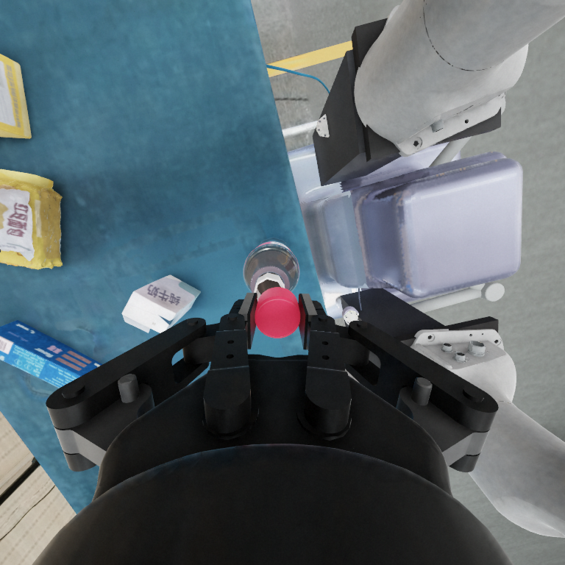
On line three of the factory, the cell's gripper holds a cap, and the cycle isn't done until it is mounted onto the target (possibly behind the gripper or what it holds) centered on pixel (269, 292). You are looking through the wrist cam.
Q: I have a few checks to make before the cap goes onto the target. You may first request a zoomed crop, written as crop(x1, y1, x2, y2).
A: crop(220, 250, 320, 350)
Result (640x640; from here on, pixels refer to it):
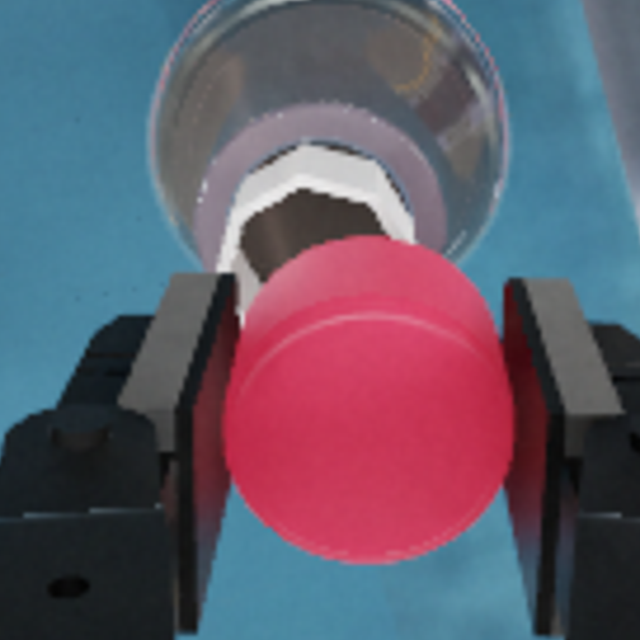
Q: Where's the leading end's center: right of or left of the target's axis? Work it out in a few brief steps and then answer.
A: Leading end at (368, 361), target at (315, 274)
Gap along the axis ≈ 11.6 mm
Pushed straight on, it lands at (368, 327)
Its miss has a component of 56.0 px right
Scale that way ≈ 8.22 px/mm
Offset = 56.0 / 8.22 = 6.8 mm
=> right
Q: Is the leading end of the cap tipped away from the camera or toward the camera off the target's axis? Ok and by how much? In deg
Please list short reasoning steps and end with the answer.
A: If it were straight, the cap would be seen about 20° from end-on
It's seen about 23° from end-on
Its back end leans 23 - 20 = 3° away from the camera, so its leading end points toward the camera
=> 3 deg toward
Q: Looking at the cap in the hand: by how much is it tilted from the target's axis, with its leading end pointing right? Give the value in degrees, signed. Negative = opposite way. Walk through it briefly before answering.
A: Leading end at (368, 361)
20 mm back along its center line: (369, 439)
If it were straight, that would be at (369, 430)
The difference has a component of 0.5 px right
At about 9.86 px/mm, that's 0.5 / 9.86 = 0.1 mm
Its back end leans asin(0.1 / 20) = 0° that way
=> 0
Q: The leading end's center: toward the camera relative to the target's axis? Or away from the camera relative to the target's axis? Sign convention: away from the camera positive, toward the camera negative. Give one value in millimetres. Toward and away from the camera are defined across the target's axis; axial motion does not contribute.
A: 6.5
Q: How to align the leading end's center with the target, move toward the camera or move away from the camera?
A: toward
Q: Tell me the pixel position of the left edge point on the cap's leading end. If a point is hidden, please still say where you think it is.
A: (237, 355)
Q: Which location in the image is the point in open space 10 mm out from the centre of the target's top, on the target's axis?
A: (312, 299)
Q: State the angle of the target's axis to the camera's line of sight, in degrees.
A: 17
